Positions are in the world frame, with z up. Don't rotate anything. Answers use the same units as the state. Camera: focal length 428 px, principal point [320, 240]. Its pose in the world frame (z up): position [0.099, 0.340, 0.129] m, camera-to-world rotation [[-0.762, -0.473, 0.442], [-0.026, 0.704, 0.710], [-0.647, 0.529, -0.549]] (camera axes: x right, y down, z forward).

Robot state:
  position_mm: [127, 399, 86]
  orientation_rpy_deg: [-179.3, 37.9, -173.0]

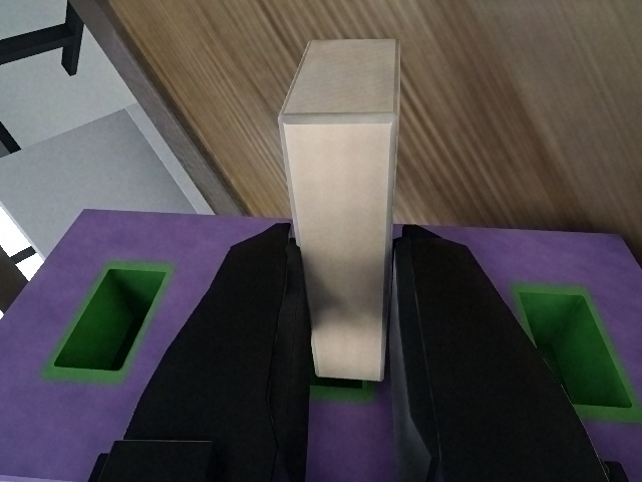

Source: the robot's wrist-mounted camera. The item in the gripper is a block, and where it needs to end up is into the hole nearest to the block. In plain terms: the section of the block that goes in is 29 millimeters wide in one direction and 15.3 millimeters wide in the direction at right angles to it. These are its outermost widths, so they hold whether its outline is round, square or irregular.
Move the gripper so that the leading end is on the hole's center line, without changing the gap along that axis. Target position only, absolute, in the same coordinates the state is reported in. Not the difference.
[131, 399, 89]
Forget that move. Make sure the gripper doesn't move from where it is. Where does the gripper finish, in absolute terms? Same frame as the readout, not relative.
[127, 399, 86]
